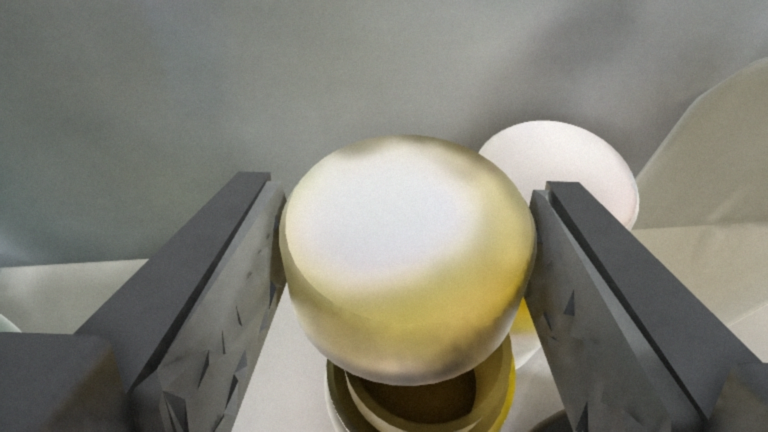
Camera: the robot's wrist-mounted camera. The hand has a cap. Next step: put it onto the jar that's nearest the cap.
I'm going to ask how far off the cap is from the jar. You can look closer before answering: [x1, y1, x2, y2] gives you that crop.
[260, 102, 590, 432]
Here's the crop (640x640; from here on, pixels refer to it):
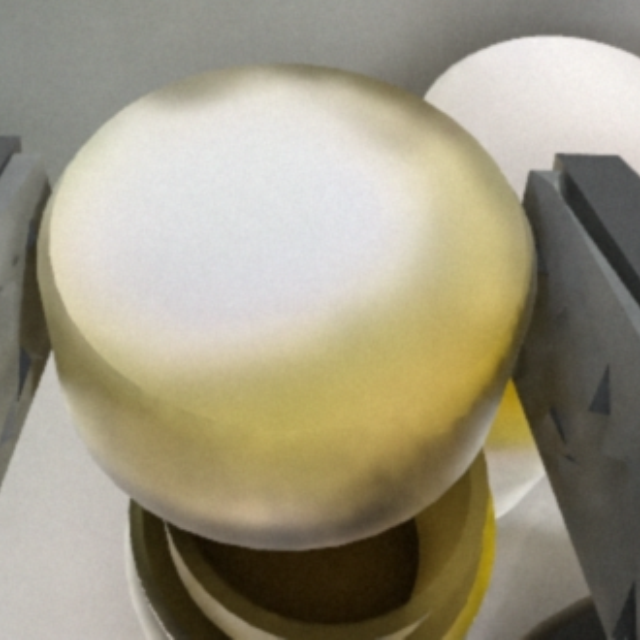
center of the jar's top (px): x=323, y=467
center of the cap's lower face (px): x=278, y=344
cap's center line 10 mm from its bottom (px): x=284, y=261
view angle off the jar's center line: 18°
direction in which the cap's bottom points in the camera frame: [-0.01, 0.64, 0.76]
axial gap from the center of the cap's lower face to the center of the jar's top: 1.05 cm
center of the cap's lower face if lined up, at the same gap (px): x=336, y=420
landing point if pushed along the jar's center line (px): x=272, y=397
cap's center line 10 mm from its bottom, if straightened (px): x=285, y=279
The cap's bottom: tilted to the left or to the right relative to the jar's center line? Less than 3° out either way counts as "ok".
ok
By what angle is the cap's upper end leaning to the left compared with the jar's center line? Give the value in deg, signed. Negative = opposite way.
2
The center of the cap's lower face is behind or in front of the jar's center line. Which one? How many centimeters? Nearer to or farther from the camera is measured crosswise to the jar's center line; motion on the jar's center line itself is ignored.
behind, 0.48 cm
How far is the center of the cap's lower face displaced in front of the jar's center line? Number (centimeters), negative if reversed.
-0.48
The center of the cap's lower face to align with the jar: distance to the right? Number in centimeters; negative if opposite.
0.51
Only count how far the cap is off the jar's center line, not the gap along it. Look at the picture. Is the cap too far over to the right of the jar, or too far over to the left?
left
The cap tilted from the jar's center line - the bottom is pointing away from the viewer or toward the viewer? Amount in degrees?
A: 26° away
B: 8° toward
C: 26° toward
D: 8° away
B
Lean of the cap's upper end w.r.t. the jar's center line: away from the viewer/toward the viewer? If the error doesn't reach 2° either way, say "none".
away
